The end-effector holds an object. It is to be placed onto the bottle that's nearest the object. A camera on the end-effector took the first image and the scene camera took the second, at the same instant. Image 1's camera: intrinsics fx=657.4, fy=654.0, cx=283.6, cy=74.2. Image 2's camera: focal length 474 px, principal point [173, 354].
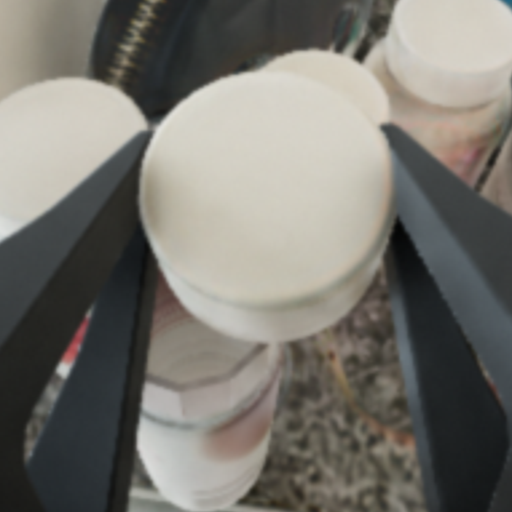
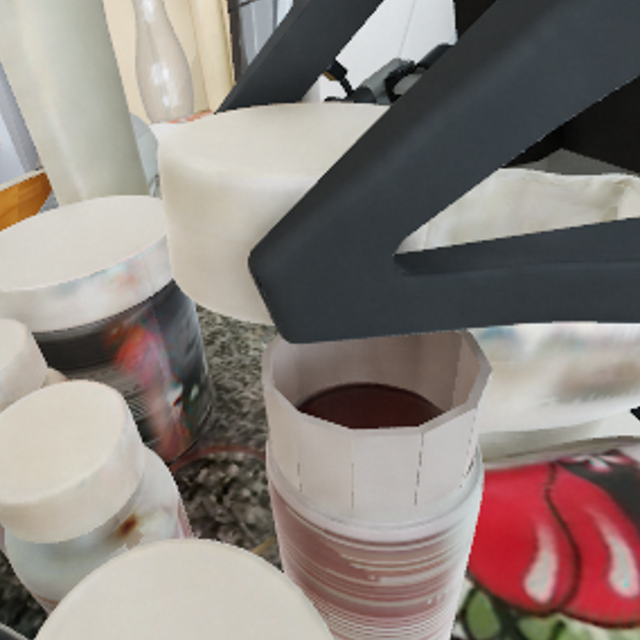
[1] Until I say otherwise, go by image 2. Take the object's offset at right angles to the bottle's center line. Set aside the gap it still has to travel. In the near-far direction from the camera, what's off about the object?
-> It's too far from the camera.
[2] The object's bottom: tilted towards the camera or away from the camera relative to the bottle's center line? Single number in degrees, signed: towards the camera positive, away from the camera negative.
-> -0.3
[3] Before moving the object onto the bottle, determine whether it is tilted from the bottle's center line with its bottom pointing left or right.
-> Left
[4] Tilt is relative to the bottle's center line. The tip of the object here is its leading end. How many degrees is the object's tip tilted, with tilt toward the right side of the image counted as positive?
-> -7.7°
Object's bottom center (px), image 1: [270, 227]
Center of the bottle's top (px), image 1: [190, 293]
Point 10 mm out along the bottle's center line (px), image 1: [187, 270]
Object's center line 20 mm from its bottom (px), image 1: [268, 180]
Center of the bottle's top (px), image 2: [366, 359]
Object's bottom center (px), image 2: [287, 264]
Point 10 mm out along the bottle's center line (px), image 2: [367, 307]
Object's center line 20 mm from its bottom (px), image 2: [294, 141]
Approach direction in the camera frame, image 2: [0.23, 0.78, 0.58]
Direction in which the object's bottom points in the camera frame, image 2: [0.10, 0.78, 0.62]
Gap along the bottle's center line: 1.3 cm
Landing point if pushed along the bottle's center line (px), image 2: [293, 326]
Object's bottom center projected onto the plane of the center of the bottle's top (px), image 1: [267, 259]
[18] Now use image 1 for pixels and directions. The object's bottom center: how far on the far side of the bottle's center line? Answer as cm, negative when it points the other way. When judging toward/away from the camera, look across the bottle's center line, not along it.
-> 0.6
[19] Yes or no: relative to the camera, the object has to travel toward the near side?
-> Yes
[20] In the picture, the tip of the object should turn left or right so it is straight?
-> left
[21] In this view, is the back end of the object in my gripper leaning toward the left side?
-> Yes
